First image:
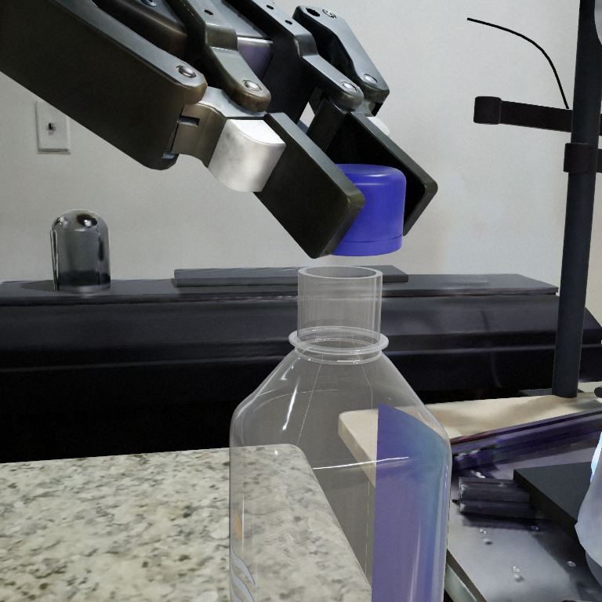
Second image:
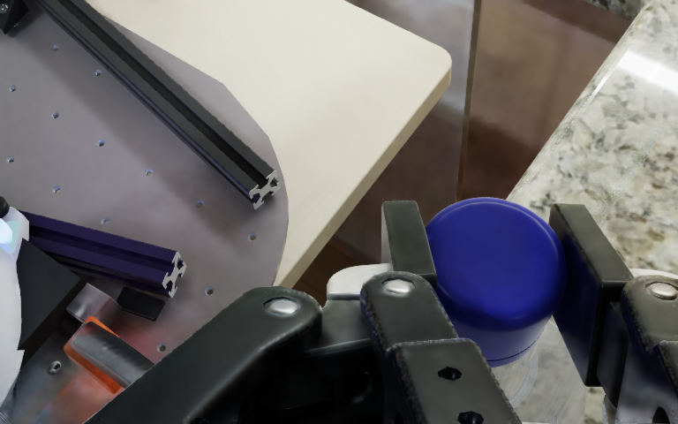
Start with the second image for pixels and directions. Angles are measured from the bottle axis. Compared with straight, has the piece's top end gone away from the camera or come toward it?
Away
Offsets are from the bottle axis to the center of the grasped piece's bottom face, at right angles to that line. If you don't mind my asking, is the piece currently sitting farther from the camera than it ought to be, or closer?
farther
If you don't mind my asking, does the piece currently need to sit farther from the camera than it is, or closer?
closer
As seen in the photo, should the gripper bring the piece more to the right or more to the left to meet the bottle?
It should bring it more to the right.
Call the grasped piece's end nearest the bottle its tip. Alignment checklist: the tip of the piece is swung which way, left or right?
left
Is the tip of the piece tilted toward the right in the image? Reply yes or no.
no
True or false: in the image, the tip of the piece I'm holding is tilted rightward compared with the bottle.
False
